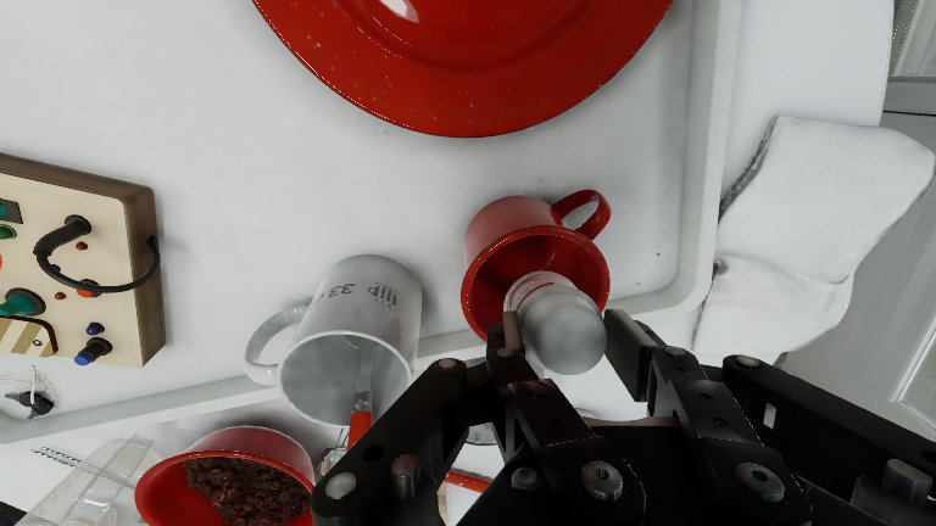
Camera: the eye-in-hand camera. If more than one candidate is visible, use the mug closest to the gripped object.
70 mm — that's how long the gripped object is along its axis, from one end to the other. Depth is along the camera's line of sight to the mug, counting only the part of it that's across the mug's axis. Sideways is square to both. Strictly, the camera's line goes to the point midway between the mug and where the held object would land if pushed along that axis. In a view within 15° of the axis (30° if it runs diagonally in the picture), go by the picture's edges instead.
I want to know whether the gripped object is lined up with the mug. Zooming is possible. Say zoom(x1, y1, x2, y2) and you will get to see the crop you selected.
zoom(410, 166, 770, 526)
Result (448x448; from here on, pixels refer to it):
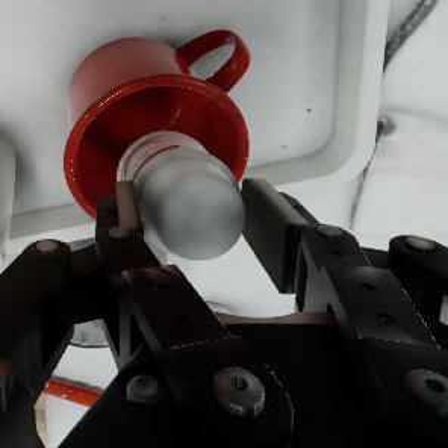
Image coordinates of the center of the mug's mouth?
(157, 163)
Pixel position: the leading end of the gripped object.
(165, 179)
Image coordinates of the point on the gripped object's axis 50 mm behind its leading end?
(188, 203)
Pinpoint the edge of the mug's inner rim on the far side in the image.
(183, 223)
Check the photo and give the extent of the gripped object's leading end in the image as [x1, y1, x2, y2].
[116, 130, 215, 227]
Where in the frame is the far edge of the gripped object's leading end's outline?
(186, 223)
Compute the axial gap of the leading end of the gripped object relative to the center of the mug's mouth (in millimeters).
14 mm
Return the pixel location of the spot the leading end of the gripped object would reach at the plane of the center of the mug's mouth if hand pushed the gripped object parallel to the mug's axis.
(158, 163)
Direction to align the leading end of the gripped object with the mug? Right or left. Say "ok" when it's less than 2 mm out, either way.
ok
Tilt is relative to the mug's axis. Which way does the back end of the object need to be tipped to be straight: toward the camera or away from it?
The back end needs to be tipped away from the camera.
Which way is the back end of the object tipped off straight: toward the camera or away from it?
The back end is tipped toward the camera.
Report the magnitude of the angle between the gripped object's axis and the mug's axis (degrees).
25 degrees
